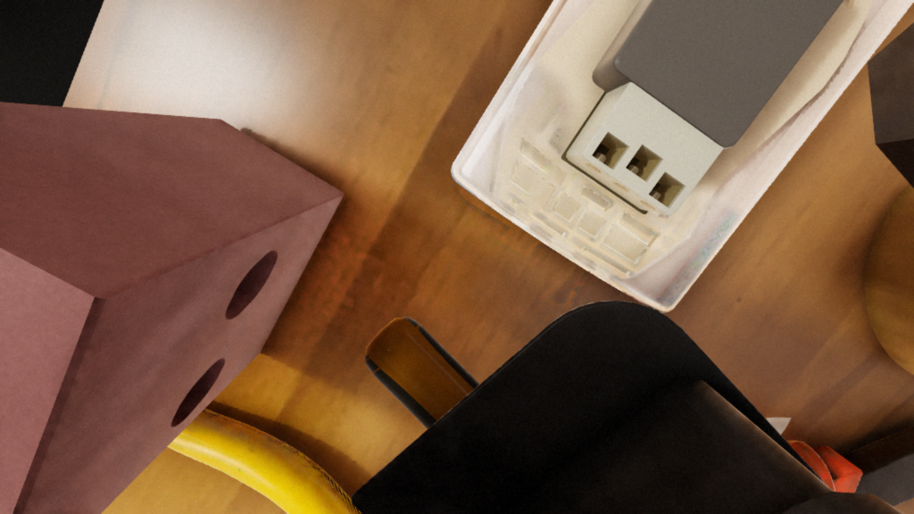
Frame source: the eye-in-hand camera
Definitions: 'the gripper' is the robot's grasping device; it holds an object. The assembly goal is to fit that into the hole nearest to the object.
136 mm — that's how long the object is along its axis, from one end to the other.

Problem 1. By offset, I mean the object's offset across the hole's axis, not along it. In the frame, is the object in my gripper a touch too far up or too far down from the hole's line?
up

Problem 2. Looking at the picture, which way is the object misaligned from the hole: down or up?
Up

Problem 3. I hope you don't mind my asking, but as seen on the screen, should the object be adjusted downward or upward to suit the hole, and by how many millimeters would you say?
Downward, 5 mm

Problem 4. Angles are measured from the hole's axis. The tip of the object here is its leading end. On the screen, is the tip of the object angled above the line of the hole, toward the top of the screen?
Yes

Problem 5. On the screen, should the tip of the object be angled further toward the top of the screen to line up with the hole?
No

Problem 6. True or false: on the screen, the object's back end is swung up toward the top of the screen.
False

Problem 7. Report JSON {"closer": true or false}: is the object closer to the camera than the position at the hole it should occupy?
{"closer": false}

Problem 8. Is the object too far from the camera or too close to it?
Too far from the camera, by 1 mm.

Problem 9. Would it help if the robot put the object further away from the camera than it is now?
No
